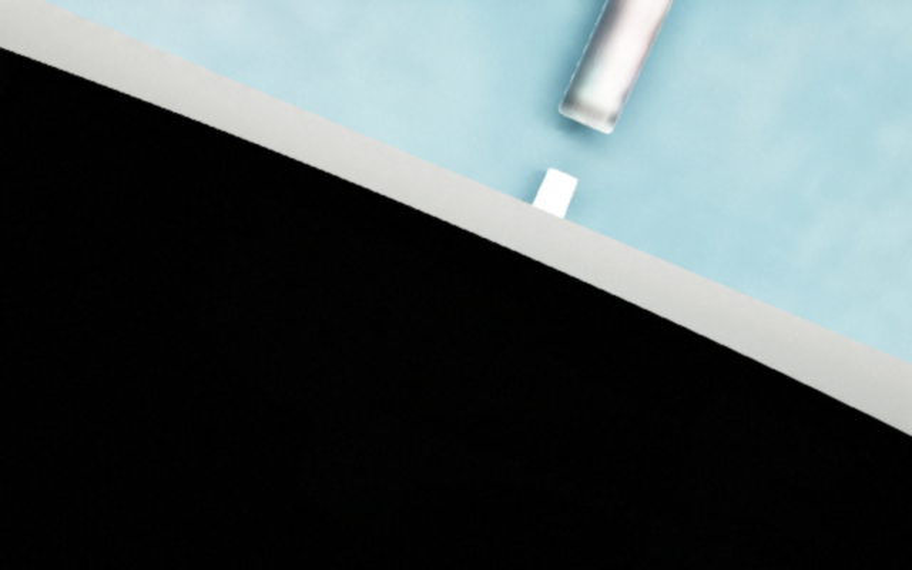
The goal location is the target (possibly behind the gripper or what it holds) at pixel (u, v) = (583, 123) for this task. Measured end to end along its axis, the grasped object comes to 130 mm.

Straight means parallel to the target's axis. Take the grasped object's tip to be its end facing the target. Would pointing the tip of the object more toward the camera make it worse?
No
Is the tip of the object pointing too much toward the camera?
No
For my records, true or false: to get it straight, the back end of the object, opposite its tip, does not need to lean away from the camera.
False
